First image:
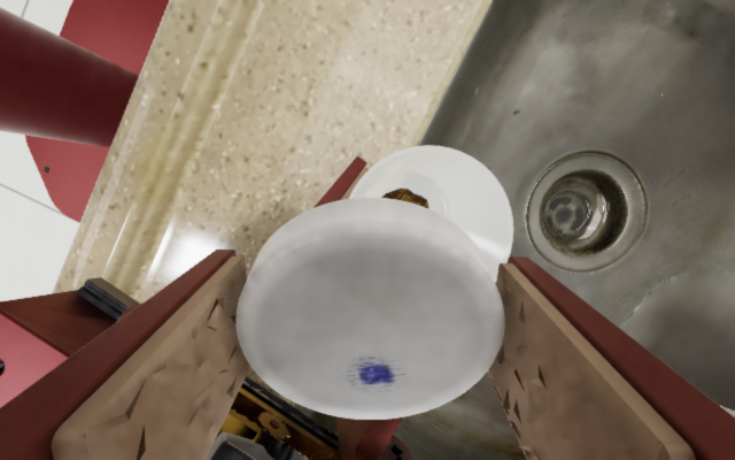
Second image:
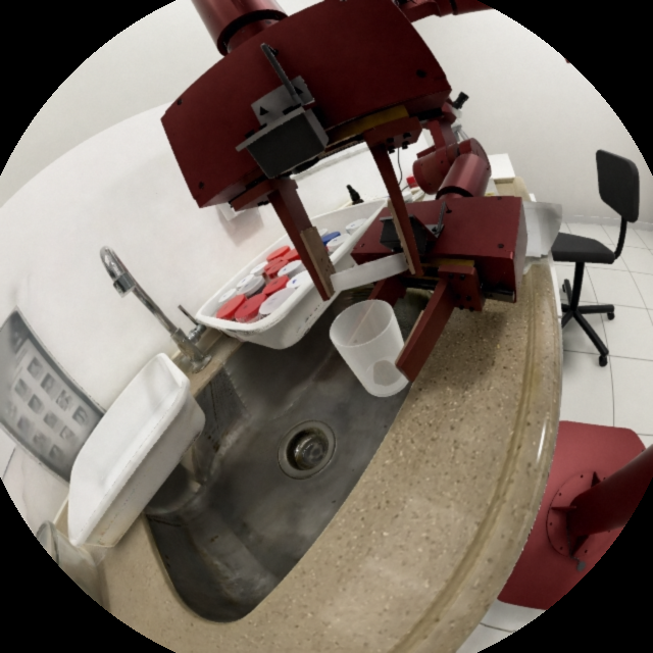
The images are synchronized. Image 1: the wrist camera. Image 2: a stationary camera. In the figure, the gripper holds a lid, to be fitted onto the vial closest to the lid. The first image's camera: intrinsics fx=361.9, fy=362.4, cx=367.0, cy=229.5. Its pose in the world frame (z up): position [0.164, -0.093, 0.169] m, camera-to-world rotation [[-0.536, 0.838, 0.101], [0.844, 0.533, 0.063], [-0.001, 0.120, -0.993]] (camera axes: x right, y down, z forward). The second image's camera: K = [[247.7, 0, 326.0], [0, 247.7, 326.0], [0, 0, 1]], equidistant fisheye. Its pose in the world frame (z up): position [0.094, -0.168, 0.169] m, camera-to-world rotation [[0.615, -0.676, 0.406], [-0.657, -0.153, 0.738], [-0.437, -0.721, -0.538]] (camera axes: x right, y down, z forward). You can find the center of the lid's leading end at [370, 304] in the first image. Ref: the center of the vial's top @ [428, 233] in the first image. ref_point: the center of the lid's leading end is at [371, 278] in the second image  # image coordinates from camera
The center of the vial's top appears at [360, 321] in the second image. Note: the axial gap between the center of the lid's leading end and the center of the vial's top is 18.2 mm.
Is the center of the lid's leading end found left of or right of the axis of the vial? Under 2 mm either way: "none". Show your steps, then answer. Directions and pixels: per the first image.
Leading end at [370, 304], vial at [428, 233]
Gap along the axis ≈ 18.2 mm
Pushed straight on, it lands at [369, 279]
Its miss has a component of 58.2 px left
Scale that way ≈ 4.34 px/mm
Offset = 58.2 / 4.34 = 13.4 mm
=> left

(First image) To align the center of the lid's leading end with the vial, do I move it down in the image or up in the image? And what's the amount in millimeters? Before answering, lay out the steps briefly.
Leading end at [370, 304], vial at [428, 233]
Gap along the axis ≈ 18.2 mm
Pushed straight on, it lands at [369, 279]
Its miss has a component of 45.9 px down in the image
Scale that way ≈ 4.27 px/mm
Offset = 45.9 / 4.27 = 10.7 mm
=> 10.7 mm up

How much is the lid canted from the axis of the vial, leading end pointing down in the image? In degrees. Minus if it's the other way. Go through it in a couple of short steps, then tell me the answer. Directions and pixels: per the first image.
Leading end at [370, 304]
10 mm back along its center line: [369, 347]
If it were straight, that would be at [370, 325]
The difference has a component of 24.5 px down in the image
At about 6.11 px/mm, that's 24.5 / 6.11 = 4.0 mm
Its rear end leans asin(4.0 / 10) = 24° that way, so its leading end points up in the image
=> -24

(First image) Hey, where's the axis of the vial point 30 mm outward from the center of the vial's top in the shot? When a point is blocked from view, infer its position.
[462, 259]

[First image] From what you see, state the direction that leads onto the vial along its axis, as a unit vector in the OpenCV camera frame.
[0.00, -0.12, 0.99]

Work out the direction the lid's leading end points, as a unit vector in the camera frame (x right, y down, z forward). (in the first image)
[0.01, -0.51, 0.86]

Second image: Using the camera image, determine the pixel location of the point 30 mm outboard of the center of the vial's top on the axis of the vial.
[338, 278]

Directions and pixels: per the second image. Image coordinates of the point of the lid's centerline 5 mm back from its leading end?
[368, 270]

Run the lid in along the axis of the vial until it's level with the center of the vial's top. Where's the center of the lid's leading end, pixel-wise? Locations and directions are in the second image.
[382, 304]
